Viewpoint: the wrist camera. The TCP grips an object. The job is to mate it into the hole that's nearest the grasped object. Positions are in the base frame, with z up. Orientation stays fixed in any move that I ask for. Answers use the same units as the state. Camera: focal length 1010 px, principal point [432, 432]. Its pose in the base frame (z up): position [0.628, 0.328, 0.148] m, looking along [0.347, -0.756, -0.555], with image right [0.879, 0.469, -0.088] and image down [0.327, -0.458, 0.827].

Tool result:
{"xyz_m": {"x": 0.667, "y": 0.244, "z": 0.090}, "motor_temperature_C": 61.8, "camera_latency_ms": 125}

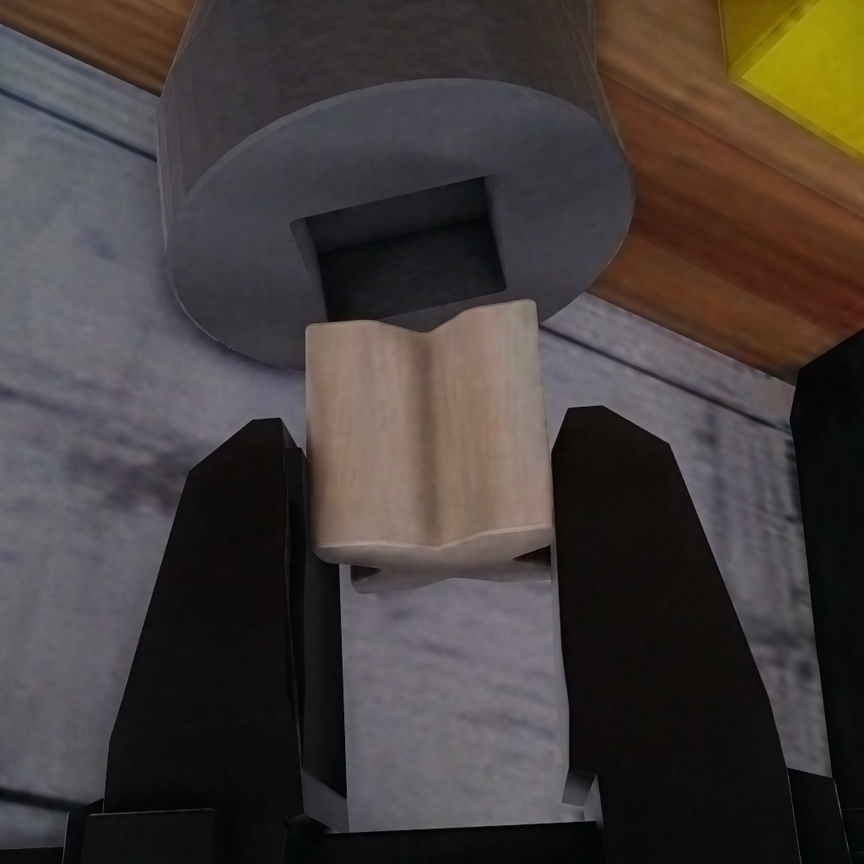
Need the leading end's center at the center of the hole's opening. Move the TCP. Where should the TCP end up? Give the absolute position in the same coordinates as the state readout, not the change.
{"x": 0.668, "y": 0.229, "z": 0.062}
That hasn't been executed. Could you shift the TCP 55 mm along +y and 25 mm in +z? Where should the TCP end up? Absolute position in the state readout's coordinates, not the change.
{"x": 0.667, "y": 0.299, "z": 0.115}
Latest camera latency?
125 ms
